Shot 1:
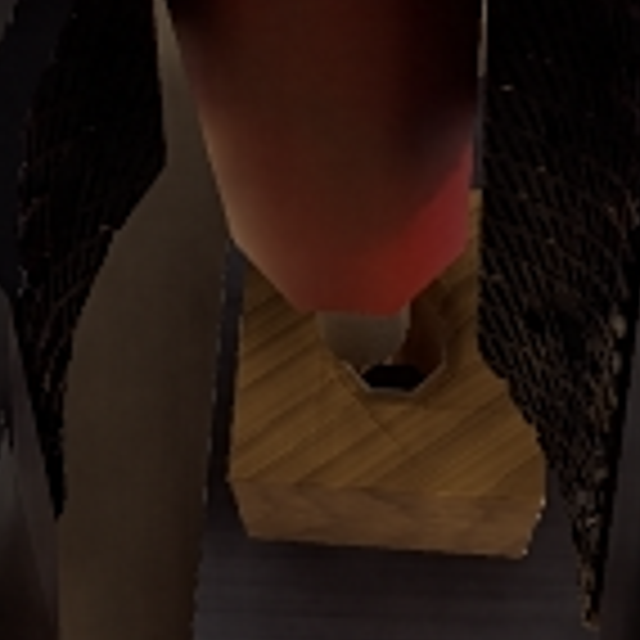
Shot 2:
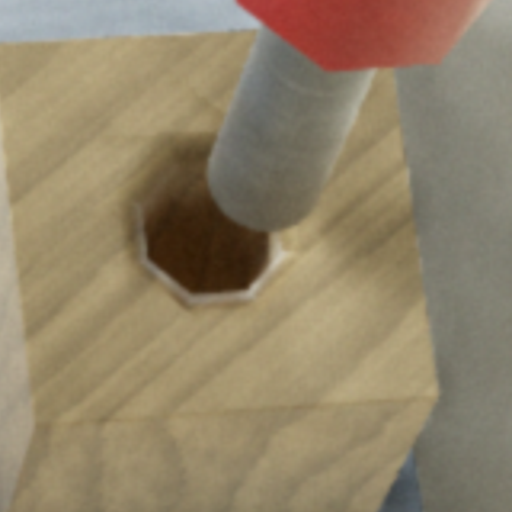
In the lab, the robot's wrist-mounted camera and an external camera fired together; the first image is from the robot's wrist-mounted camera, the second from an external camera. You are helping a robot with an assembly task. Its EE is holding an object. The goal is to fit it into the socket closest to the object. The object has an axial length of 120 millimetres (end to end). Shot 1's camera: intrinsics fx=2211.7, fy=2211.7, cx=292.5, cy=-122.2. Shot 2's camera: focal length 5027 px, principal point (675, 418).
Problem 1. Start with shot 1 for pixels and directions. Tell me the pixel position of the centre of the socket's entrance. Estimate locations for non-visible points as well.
(394, 333)
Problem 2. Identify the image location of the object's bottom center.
(363, 323)
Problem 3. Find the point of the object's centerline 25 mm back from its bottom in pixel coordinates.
(356, 253)
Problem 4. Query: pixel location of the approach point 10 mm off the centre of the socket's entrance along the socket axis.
(394, 307)
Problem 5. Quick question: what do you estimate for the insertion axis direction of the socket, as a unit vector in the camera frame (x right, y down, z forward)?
[0.04, 0.43, 0.90]
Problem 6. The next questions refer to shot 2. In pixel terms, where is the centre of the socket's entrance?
(215, 219)
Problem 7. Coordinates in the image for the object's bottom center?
(263, 180)
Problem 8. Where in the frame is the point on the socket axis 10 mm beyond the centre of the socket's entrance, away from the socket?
(233, 169)
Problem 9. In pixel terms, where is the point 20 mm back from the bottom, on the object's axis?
(309, 70)
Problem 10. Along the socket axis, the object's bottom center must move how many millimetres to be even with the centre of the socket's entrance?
6 mm
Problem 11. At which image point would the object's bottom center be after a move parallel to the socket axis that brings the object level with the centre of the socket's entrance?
(252, 208)
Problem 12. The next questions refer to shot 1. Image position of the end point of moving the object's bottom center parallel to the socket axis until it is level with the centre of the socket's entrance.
(364, 338)
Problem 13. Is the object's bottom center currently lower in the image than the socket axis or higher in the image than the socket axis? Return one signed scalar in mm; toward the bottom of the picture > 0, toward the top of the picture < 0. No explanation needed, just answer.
0
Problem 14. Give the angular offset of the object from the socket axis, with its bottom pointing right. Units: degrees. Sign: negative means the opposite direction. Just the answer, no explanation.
1
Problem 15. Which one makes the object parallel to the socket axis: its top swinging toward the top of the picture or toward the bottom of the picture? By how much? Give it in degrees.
1 deg up
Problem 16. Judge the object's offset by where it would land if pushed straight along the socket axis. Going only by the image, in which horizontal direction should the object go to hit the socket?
Rightward
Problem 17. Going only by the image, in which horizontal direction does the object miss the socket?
Leftward
